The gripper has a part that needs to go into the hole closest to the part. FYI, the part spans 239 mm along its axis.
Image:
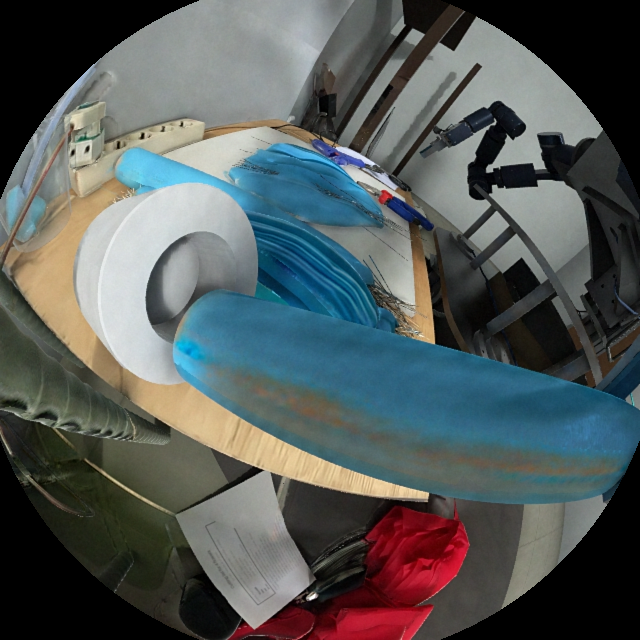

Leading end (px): [211, 337]
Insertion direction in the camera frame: [-0.91, -0.27, 0.32]
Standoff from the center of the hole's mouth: 3.0 mm
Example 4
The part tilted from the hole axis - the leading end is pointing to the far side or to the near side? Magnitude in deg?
Far side, 1°
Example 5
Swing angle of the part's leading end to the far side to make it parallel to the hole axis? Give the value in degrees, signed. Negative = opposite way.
-1
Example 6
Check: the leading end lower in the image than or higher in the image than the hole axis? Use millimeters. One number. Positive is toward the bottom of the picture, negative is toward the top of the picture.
14.0
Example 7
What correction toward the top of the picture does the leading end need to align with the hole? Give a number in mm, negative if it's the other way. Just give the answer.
14.0
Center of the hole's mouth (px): [197, 288]
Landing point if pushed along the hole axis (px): [206, 334]
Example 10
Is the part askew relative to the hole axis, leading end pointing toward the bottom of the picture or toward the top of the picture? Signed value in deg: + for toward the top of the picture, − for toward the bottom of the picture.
-1
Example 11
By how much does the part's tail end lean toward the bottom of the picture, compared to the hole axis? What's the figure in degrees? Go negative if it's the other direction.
-1
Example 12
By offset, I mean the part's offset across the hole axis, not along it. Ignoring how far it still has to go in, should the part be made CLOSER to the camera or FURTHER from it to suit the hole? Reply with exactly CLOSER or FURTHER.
CLOSER
